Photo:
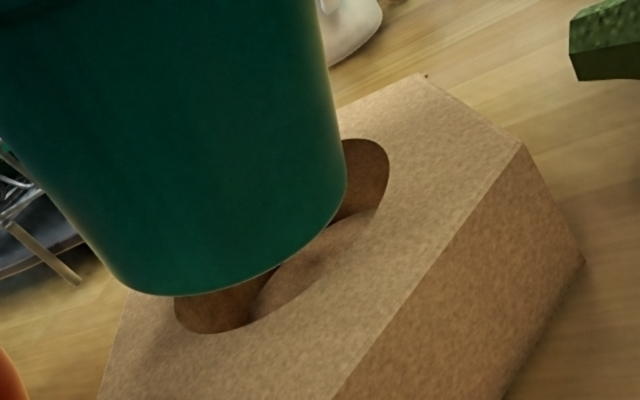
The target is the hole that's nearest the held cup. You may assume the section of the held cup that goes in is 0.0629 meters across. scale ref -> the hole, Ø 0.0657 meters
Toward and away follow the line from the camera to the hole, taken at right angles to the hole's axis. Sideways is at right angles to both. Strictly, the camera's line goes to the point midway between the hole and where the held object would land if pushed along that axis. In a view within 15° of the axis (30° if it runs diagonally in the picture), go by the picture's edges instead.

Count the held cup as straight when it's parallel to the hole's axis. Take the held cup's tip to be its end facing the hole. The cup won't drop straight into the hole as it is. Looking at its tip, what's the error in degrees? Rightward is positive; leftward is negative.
-16°
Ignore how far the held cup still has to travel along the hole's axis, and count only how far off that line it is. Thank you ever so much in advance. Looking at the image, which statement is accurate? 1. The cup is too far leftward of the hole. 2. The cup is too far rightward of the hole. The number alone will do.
1
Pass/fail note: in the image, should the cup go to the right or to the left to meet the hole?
To the right
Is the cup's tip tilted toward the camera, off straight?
No.
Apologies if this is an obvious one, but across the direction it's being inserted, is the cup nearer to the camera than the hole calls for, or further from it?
nearer
